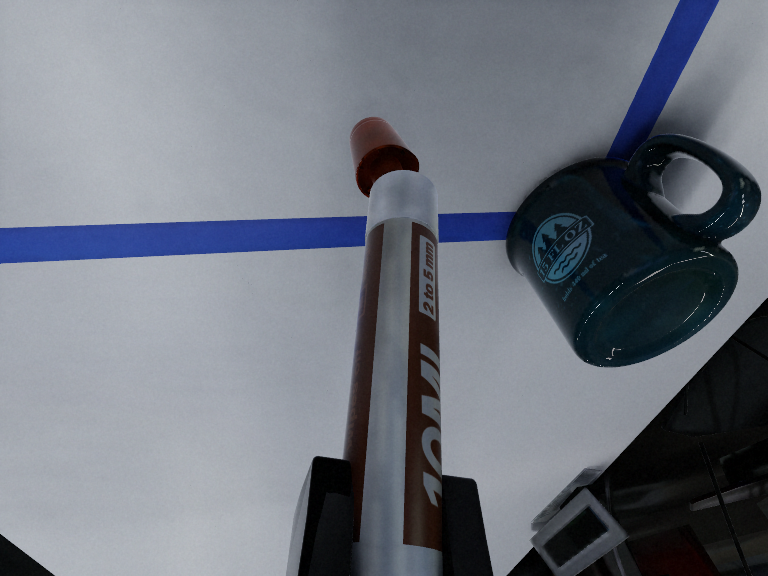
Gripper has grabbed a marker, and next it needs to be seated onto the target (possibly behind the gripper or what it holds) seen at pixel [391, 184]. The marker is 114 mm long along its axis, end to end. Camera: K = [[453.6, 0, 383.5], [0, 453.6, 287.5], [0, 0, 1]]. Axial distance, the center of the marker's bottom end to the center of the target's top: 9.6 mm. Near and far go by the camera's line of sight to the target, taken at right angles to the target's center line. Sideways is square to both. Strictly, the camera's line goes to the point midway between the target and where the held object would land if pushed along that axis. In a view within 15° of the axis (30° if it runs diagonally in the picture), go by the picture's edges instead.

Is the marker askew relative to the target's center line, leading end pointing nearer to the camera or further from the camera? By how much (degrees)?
3° nearer
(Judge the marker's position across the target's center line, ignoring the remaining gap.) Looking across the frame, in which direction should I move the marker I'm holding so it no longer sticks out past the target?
To the left.
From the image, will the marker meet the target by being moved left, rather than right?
Yes
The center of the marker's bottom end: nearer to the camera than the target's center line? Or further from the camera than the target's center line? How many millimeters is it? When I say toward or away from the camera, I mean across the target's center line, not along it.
1.4 mm nearer
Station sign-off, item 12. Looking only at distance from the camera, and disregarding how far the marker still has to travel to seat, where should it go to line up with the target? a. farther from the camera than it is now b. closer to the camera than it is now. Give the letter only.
a
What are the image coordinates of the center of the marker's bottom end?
(403, 196)
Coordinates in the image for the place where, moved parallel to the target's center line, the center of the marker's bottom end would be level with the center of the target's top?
(395, 177)
